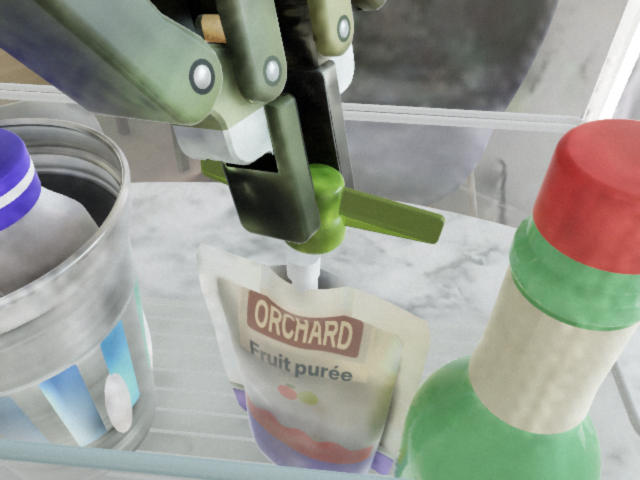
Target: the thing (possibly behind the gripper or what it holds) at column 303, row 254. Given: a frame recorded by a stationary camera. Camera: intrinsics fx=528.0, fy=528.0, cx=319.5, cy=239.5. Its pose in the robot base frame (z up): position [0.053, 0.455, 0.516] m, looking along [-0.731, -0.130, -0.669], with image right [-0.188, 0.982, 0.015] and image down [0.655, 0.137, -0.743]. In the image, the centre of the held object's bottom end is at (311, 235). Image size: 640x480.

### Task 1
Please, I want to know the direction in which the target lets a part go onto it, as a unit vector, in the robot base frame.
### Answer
[0.00, 0.00, -1.00]
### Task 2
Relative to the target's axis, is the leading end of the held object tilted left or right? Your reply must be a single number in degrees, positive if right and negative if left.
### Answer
-4
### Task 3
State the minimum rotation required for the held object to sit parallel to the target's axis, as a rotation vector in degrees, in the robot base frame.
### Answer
[5, -2, 0]
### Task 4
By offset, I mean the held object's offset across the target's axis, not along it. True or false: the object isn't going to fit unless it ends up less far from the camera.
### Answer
False
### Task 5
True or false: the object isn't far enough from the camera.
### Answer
True
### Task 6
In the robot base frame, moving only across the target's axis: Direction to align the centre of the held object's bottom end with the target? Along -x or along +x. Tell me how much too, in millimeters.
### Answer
0 mm
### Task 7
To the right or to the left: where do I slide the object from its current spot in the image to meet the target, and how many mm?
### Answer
To the left, 2 mm
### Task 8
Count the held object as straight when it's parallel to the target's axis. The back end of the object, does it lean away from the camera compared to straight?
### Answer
No
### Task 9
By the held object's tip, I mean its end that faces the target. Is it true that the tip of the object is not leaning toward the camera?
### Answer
Yes
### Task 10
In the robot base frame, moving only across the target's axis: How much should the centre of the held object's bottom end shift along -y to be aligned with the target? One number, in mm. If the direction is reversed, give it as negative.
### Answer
2
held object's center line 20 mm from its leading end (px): (318, 179)
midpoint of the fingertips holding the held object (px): (299, 212)
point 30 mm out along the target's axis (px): (302, 167)
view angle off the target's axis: 46°
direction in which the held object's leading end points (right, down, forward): [-0.09, 0.70, 0.71]
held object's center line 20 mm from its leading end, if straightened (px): (312, 176)
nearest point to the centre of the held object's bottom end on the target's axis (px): (303, 233)
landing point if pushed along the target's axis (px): (311, 256)
